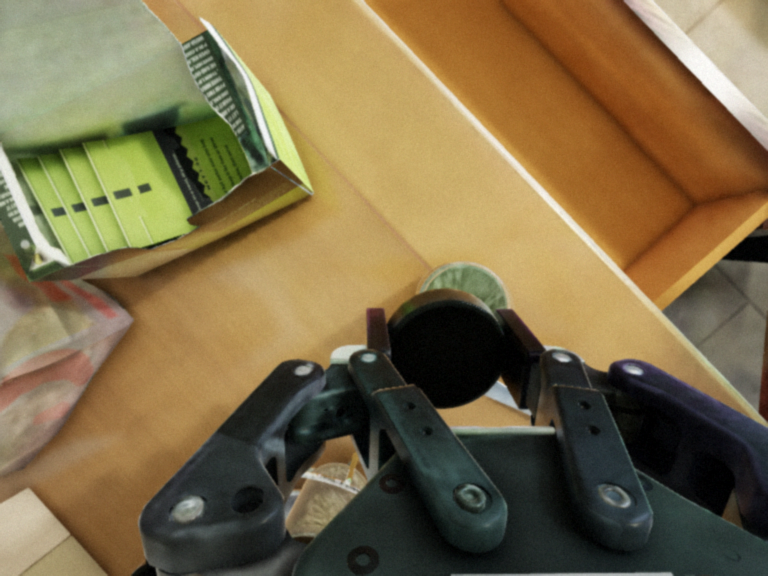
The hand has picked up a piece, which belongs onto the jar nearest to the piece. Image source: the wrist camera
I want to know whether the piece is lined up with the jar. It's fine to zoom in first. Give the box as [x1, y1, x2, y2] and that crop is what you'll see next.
[370, 240, 570, 440]
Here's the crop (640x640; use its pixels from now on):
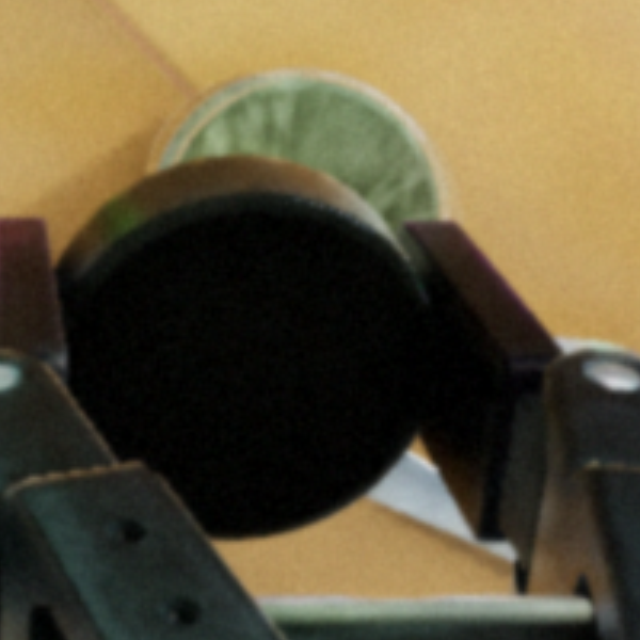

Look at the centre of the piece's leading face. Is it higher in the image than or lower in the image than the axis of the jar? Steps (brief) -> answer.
Leading end at (226, 327), jar at (301, 218)
Gap along the axis ≈ 29.1 mm
Pushed straight on, it lands at (213, 293)
Its miss has a component of 75.2 px down in the image
Scale that way ≈ 7.02 px/mm
Offset = 75.2 / 7.02 = 10.7 mm
Answer: Lower

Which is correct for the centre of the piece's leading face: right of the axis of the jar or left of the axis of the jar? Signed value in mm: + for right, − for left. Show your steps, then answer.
Leading end at (226, 327), jar at (301, 218)
Gap along the axis ≈ 29.1 mm
Pushed straight on, it lands at (213, 293)
Its miss has a component of 87.6 px left
Scale that way ≈ 7.1 px/mm
Offset = 87.6 / 7.1 = 12.3 mm
Answer: -12.3

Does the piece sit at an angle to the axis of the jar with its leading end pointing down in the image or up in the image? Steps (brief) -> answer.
Leading end at (226, 327)
10 mm back along its center line: (240, 368)
If it were straight, that would be at (232, 341)
The difference has a component of 28.1 px down in the image
At about 8.69 px/mm, that's 28.1 / 8.69 = 3.2 mm
Its back end leans asin(3.2 / 10) = 19° that way, so its leading end points up in the image
Answer: Up
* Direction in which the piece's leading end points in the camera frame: [-0.04, -0.36, 0.93]
